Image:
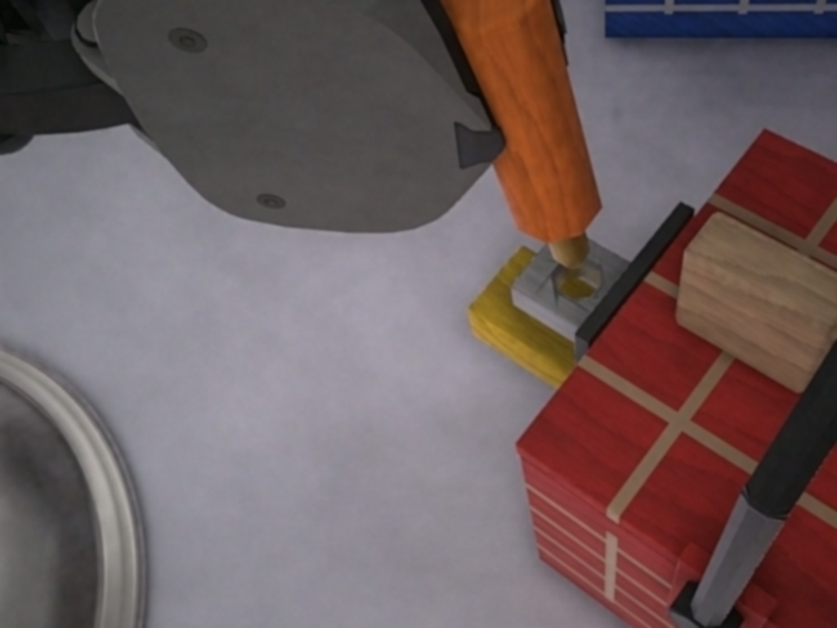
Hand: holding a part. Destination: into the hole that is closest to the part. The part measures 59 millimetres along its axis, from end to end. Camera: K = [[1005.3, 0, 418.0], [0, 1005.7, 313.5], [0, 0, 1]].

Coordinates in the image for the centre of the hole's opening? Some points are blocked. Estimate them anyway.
(577, 278)

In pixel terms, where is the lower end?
(574, 261)

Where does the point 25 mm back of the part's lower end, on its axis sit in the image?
(545, 168)

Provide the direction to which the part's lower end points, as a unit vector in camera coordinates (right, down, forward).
[0.30, 0.49, 0.82]

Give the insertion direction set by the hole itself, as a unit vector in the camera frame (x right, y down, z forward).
[0.15, 0.47, 0.87]

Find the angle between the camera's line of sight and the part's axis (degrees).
34 deg

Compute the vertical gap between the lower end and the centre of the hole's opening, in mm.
12 mm

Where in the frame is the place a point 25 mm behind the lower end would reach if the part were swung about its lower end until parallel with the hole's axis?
(571, 170)

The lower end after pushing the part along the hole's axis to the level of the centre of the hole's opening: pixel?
(576, 296)

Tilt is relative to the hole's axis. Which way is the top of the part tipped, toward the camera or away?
away

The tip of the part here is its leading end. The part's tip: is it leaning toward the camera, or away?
toward

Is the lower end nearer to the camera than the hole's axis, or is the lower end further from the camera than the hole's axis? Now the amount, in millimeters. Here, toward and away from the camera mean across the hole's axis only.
Nearer, 4 mm

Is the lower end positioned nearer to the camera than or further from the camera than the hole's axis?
Nearer
